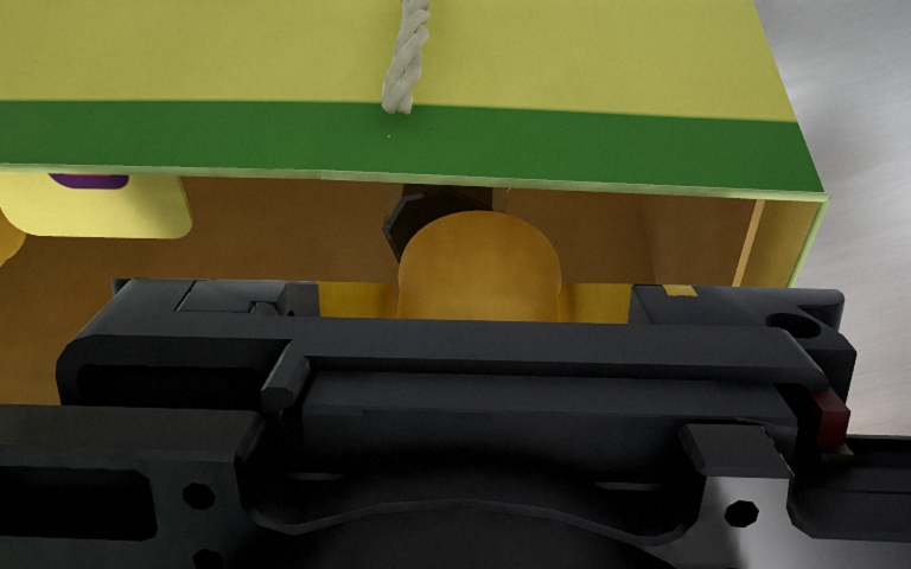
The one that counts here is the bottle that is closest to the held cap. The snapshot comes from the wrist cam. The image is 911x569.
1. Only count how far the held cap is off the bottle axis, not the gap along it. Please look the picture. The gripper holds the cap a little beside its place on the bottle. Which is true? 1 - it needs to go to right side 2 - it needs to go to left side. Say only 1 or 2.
2

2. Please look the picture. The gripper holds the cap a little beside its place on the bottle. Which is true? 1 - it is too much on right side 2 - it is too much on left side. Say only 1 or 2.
1

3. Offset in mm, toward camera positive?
5.2 mm
